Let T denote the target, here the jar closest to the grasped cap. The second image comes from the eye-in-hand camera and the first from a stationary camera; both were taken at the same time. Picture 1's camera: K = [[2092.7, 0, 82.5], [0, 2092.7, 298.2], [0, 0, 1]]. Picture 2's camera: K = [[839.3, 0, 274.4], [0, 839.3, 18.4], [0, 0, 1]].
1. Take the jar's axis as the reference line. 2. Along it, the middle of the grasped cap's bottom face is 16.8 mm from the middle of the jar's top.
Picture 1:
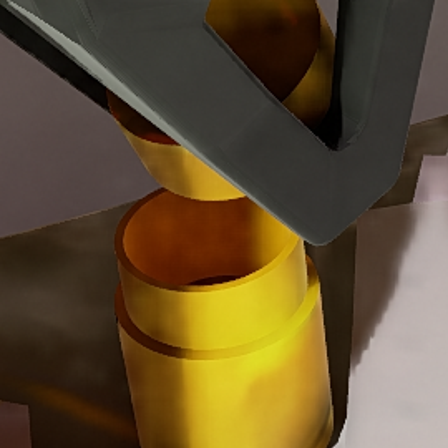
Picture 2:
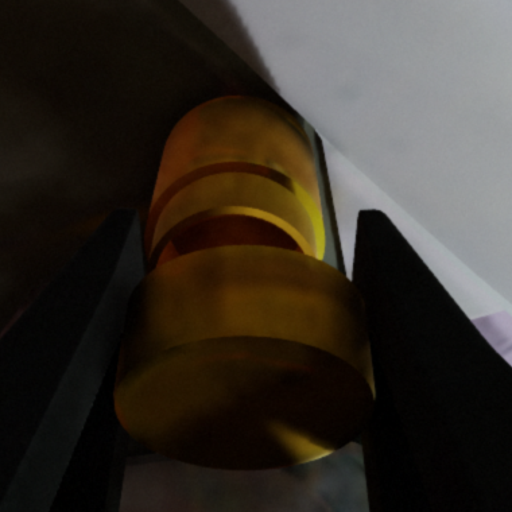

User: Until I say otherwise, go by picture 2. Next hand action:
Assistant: Swing the grasped cap's back end 19.5 degrees closer to the camera, pivoting on its leading end. Move the grasped cap 2 mm left and 7 mm farther from the camera. Then guide it straight on.
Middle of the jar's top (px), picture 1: (207, 231)
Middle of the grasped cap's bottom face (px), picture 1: (242, 109)
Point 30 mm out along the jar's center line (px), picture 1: (178, 38)
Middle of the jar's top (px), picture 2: (233, 283)
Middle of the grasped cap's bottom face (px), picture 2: (246, 320)
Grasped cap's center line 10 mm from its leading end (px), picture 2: (244, 402)
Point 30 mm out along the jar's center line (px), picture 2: (225, 453)
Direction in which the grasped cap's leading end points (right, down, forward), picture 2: [-0.01, -0.60, 0.80]
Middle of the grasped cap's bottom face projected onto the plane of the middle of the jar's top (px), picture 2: (248, 242)
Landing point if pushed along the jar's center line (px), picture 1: (256, 214)
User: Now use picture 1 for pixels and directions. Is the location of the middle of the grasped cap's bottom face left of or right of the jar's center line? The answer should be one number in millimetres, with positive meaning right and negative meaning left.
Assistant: 7
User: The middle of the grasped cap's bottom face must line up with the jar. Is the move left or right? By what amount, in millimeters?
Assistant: Left, 7 mm
